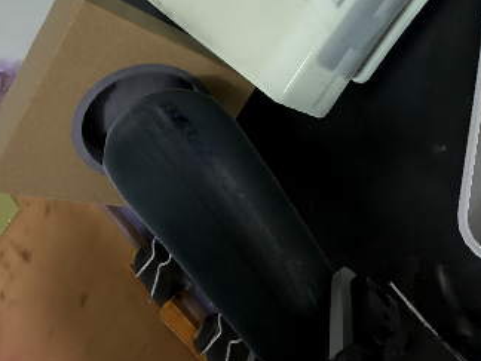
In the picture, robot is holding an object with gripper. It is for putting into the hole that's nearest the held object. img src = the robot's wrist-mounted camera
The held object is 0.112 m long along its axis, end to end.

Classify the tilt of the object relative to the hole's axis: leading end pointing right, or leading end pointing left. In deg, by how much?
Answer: left, 5°
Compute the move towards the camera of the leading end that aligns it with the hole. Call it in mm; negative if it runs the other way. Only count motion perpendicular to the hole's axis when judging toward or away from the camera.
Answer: -8.1
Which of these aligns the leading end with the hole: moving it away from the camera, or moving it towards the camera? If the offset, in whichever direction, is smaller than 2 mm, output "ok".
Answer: away
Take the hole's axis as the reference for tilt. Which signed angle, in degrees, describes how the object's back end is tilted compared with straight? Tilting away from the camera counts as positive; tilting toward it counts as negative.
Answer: +22°
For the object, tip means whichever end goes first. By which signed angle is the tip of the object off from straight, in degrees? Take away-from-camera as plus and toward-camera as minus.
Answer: -22°
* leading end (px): (155, 122)
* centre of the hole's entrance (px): (149, 125)
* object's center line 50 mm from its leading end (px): (223, 213)
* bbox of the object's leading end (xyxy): [103, 85, 199, 157]
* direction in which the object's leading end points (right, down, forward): [-0.65, -0.70, 0.29]
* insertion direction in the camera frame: [-0.58, -0.52, 0.63]
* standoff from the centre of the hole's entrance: 11.4 mm
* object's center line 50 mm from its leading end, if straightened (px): (199, 197)
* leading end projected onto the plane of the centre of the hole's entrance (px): (147, 109)
